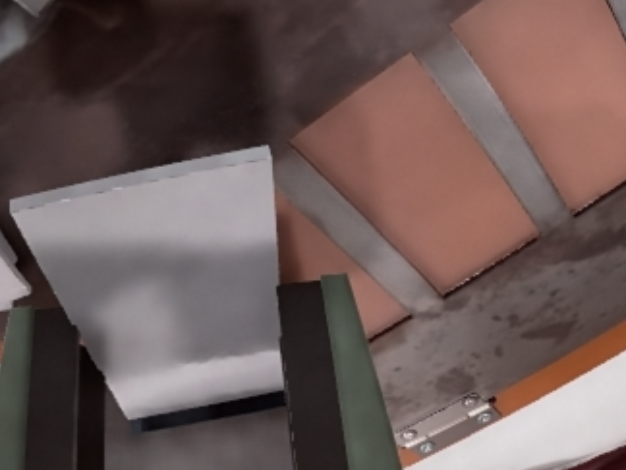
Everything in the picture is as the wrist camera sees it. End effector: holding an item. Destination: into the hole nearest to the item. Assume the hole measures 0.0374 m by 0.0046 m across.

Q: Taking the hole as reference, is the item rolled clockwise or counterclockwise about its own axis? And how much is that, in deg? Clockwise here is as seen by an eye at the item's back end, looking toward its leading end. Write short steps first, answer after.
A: Across its leading end, its midline runs from [128, 415] to [283, 385]
Matched to the hole, that would run from [127, 411] to [284, 389]
So it's rolled about 3° counterclockwise
=> Counterclockwise, 3°
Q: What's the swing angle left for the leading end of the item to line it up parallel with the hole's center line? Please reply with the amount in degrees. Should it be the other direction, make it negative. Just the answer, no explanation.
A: -2
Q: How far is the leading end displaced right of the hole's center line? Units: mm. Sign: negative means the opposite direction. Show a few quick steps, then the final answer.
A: Leading end at [205, 400], hole at [221, 409]
Gap along the axis ≈ 5.0 mm
Pushed straight in, it lands at [210, 412]
Its miss has a component of 11.4 px left
Scale that way ≈ 4.47 px/mm
Offset = 11.4 / 4.47 = 2.6 mm
=> -2.6
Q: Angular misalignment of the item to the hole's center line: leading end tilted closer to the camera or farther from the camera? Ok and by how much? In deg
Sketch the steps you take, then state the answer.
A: Leading end at [205, 400]
50 mm back along its center line: [168, 279]
If it were straight, that would be at [137, 235]
The difference has a component of 46.0 px closer to the camera
At about 4.04 px/mm, that's 46.0 / 4.04 = 11.4 mm
Its back end leans asin(11.4 / 50) = 13° that way, so its leading end points farther from the camera
=> Farther, 13°
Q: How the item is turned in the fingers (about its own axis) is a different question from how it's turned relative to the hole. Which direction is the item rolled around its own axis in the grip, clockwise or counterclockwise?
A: Counterclockwise
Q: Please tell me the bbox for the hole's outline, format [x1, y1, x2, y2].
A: [141, 385, 304, 432]
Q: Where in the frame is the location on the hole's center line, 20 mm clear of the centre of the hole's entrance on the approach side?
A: [200, 355]
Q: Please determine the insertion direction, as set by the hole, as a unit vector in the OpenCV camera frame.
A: [0.23, 0.65, 0.72]
